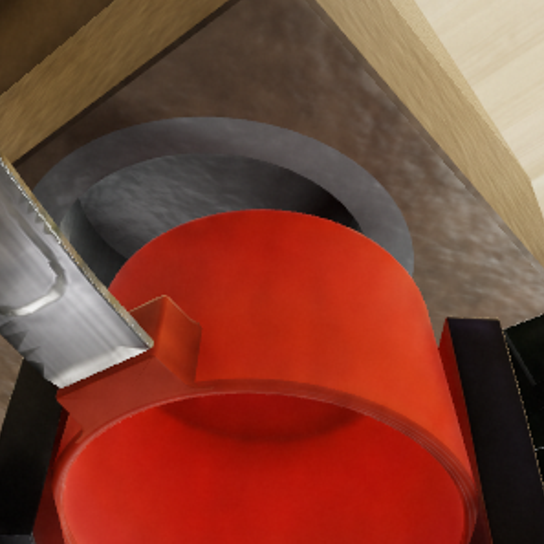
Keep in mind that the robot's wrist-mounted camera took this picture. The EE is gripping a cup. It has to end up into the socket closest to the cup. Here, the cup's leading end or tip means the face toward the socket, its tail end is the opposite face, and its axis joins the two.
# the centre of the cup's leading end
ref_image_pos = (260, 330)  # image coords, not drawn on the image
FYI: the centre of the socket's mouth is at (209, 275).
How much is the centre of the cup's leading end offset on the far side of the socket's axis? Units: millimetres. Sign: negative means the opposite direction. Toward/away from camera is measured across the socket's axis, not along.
-0.7
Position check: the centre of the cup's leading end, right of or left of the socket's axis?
Right
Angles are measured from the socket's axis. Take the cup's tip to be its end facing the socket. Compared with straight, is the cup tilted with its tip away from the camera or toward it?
It's tilted with its tip away from the camera.
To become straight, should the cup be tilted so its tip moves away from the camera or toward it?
It should be tilted so its tip moves toward the camera.
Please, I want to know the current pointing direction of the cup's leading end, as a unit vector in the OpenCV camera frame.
[0.11, -0.58, 0.81]
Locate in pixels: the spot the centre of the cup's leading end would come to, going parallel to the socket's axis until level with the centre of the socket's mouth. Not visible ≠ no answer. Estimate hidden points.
(261, 275)
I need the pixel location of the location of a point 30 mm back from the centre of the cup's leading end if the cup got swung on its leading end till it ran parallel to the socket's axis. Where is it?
(258, 510)
